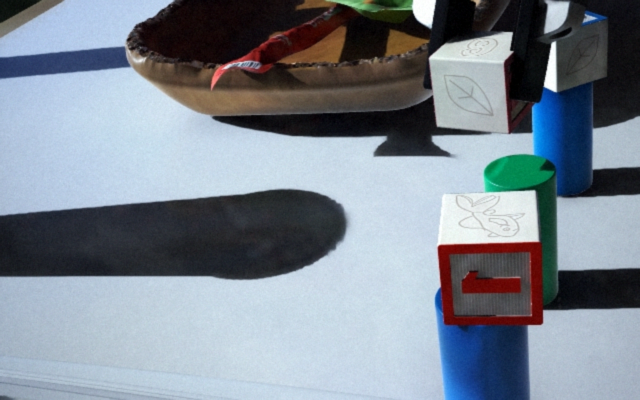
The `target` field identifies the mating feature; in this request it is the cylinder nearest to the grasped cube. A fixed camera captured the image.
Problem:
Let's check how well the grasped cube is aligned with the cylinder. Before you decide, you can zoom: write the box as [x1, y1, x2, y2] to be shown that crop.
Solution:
[380, 20, 620, 260]
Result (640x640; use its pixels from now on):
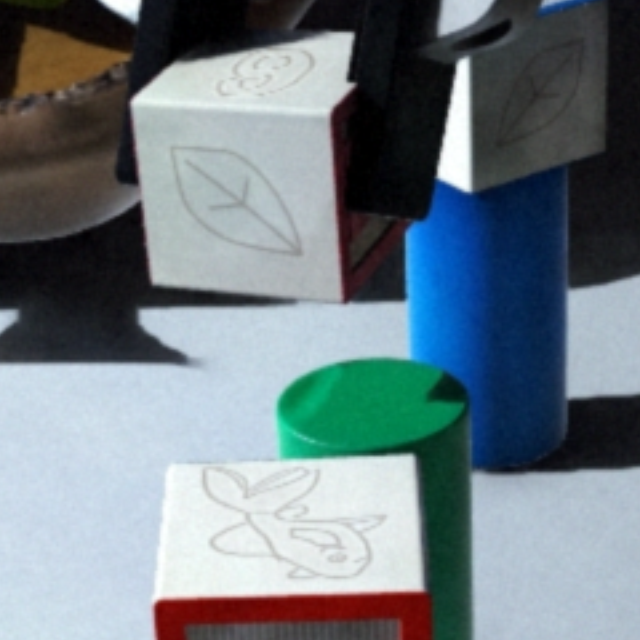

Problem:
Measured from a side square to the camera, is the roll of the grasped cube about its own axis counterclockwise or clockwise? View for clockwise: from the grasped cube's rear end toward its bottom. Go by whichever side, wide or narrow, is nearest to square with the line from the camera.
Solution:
clockwise

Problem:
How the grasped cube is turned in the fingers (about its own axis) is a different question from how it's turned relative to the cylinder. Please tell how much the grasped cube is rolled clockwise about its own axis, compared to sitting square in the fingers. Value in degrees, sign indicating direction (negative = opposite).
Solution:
-5

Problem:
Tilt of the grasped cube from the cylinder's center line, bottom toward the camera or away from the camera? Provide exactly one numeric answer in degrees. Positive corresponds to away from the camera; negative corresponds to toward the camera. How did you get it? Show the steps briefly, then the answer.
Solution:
If it were straight, the grasped cube would be seen about 66° from end-on
It's seen about 64° from end-on
Its rear end leans 66 - 64 = 2° toward the camera, so its bottom points away from the camera
So: 2

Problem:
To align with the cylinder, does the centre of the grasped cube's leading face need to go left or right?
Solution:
right

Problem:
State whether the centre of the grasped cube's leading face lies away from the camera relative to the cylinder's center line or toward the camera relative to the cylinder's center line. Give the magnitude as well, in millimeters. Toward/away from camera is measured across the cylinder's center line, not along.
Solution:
away, 6.4 mm

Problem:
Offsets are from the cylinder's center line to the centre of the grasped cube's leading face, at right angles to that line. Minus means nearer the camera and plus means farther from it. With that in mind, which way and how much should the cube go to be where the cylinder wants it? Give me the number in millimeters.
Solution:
-6.4 mm

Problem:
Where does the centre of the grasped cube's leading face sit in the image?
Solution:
(285, 254)

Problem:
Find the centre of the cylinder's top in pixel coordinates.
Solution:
(372, 400)

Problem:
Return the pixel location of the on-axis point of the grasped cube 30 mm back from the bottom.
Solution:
(270, 66)

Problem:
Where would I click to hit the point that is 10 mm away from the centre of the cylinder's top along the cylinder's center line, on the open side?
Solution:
(370, 341)

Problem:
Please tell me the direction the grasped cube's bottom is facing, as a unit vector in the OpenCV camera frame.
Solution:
[0.17, 0.85, 0.49]

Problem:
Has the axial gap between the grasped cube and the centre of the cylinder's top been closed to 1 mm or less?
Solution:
no

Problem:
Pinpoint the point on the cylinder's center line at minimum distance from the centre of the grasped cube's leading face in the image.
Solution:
(368, 267)

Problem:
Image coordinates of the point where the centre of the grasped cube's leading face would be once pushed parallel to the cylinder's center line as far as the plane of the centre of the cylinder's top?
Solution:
(291, 384)

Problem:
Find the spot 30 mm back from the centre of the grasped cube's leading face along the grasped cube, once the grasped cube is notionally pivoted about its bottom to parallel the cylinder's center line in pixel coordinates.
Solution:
(275, 64)
